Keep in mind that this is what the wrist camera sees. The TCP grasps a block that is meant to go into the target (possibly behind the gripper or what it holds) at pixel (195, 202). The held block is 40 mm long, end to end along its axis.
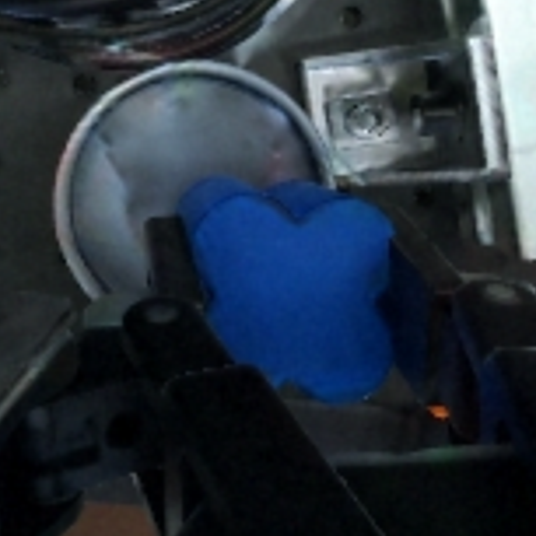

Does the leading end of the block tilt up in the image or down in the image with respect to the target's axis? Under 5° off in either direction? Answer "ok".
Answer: ok

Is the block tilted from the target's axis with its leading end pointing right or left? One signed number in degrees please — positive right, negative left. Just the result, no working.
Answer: 0

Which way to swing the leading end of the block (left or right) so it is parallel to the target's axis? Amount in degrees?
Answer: 0°

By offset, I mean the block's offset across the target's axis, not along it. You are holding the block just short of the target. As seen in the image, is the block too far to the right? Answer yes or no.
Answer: Yes

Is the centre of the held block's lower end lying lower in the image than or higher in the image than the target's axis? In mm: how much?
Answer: lower, 12.4 mm

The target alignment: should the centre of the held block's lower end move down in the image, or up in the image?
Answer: up
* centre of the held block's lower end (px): (254, 260)
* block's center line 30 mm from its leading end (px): (282, 287)
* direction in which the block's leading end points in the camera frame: [-0.02, -0.01, 1.00]
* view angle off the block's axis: 14°
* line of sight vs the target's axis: 9°
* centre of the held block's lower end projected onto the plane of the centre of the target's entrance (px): (251, 256)
